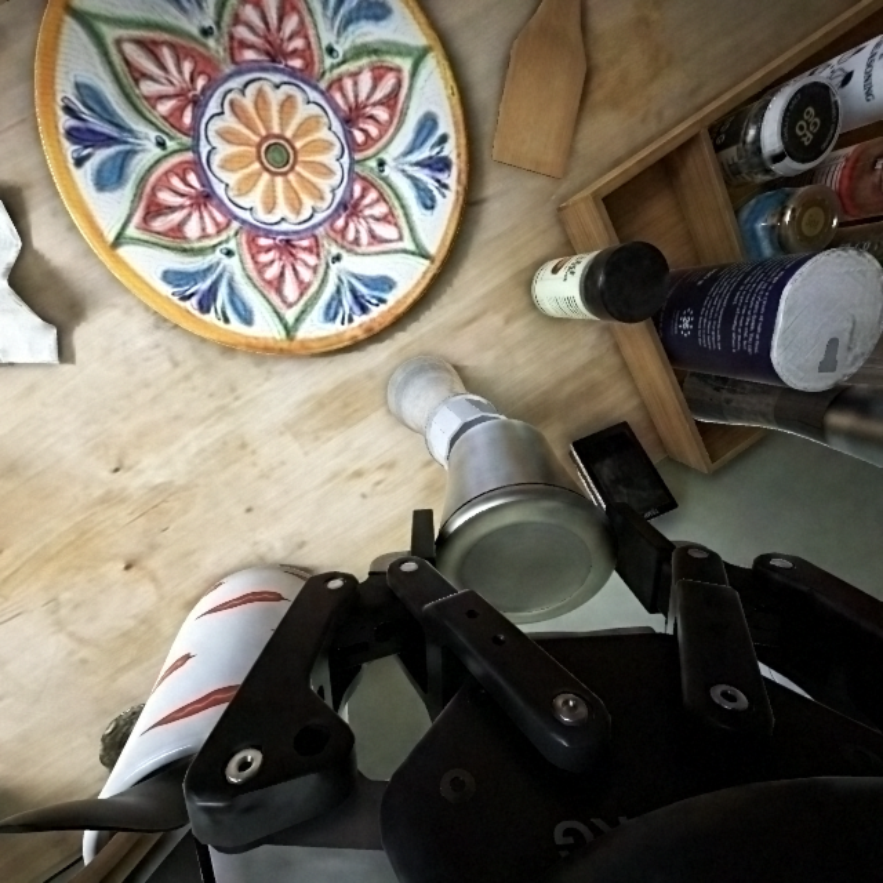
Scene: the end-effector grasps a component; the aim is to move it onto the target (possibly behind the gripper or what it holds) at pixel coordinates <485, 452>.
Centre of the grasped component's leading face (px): (499, 463)
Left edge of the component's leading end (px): (447, 462)
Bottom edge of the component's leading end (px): (496, 503)
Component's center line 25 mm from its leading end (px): (508, 498)
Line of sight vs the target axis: 25°
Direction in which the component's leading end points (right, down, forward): [-0.03, -0.54, 0.84]
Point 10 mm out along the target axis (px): (491, 458)
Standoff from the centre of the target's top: 24.5 mm
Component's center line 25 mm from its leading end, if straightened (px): (520, 483)
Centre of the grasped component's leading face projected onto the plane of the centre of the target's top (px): (483, 448)
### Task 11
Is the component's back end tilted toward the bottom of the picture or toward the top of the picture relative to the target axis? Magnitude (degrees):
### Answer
Down, 16°
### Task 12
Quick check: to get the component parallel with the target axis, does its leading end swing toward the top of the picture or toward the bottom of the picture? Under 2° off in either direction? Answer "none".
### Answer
Down
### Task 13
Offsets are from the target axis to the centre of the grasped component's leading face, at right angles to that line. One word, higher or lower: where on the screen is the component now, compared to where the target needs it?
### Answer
higher
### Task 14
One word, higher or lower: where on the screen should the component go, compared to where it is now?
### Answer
lower
